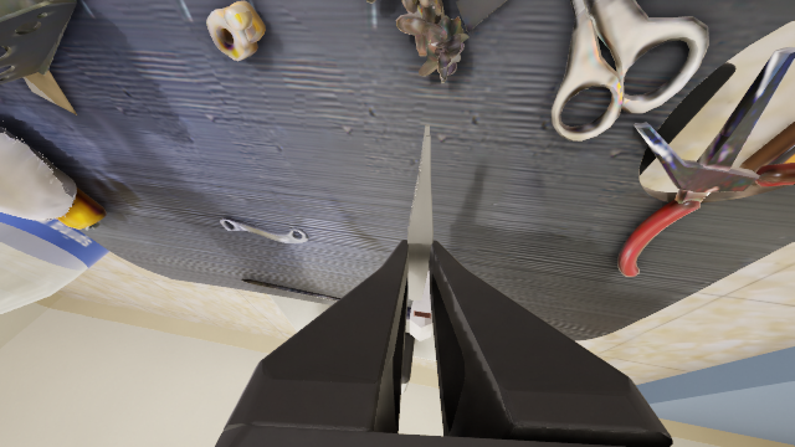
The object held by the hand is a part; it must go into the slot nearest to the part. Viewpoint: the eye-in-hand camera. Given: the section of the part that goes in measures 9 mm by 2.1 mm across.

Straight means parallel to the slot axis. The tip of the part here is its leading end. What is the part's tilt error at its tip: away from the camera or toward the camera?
The tip is off by 5° away from the camera.
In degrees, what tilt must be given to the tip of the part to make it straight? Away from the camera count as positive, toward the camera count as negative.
-5°
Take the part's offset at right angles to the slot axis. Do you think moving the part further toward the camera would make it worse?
No
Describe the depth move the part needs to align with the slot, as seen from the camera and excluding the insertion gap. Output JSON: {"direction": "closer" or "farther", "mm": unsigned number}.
{"direction": "closer", "mm": 2.8}
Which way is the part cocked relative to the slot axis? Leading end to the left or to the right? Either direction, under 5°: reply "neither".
neither
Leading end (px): (415, 298)
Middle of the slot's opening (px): (422, 314)
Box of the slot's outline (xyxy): [414, 311, 429, 318]
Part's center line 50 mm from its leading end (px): (418, 259)
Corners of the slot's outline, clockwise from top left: (414, 311), (429, 313), (429, 318), (414, 315)
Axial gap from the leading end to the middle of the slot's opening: 16.1 mm
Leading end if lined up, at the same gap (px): (423, 303)
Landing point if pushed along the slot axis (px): (415, 309)
